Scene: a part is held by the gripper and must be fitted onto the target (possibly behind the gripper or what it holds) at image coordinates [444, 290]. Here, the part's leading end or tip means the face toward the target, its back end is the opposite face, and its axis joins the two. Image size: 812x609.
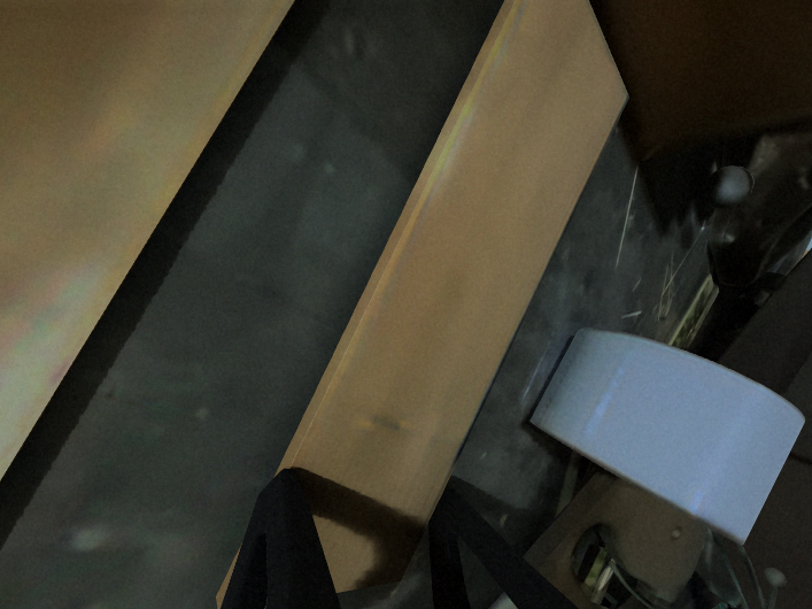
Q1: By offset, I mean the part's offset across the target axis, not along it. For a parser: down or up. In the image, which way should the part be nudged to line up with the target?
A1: up

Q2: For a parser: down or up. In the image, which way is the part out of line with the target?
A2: down

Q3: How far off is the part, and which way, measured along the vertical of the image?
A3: 3.9 mm toward the bottom
